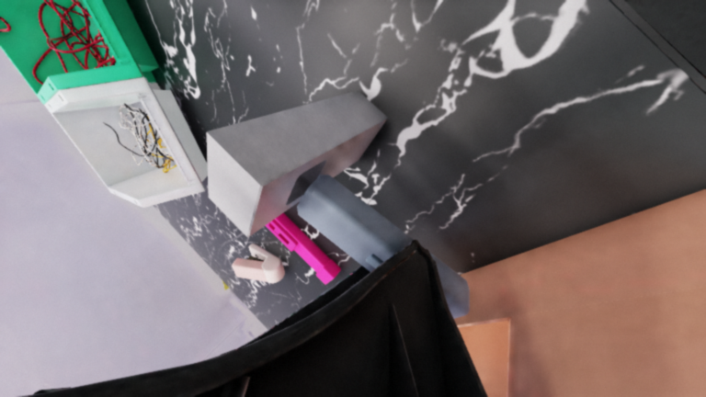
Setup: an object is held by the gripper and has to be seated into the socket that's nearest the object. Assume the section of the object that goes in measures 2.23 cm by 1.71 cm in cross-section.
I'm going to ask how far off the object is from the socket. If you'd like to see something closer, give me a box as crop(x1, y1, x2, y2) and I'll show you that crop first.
crop(270, 130, 460, 320)
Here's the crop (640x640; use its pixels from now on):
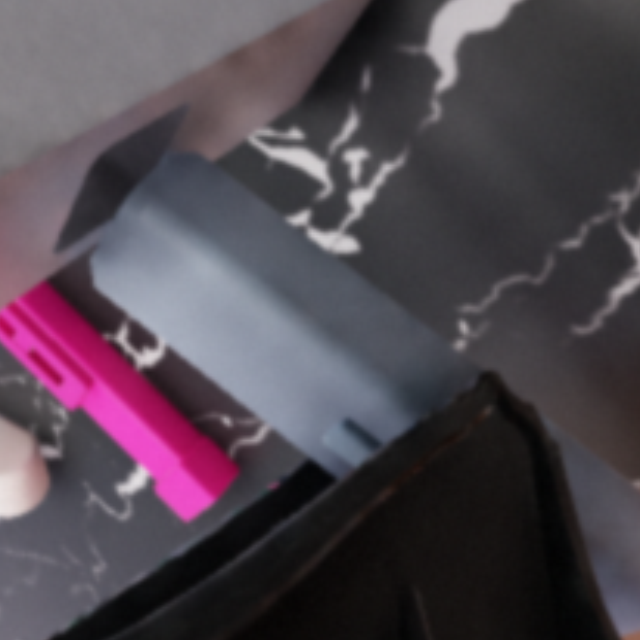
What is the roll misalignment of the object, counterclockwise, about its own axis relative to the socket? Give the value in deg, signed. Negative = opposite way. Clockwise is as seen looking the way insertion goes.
-4.1
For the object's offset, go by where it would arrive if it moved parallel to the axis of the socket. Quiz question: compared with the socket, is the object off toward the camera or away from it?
Away from it
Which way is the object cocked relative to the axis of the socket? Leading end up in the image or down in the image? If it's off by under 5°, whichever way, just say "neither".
down
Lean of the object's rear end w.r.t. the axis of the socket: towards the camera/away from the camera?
away
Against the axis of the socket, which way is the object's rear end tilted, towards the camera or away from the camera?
away
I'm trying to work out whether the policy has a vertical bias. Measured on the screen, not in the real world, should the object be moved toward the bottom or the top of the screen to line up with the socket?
Top
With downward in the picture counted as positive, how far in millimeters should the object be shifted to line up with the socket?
-1.6 mm
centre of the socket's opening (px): (120, 180)
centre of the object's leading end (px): (131, 206)
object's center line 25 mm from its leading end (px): (264, 310)
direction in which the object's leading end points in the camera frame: [-0.79, -0.62, -0.04]
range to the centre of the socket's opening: 10.3 cm
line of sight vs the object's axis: 82.1°
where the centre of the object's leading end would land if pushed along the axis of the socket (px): (126, 201)
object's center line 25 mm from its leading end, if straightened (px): (253, 324)
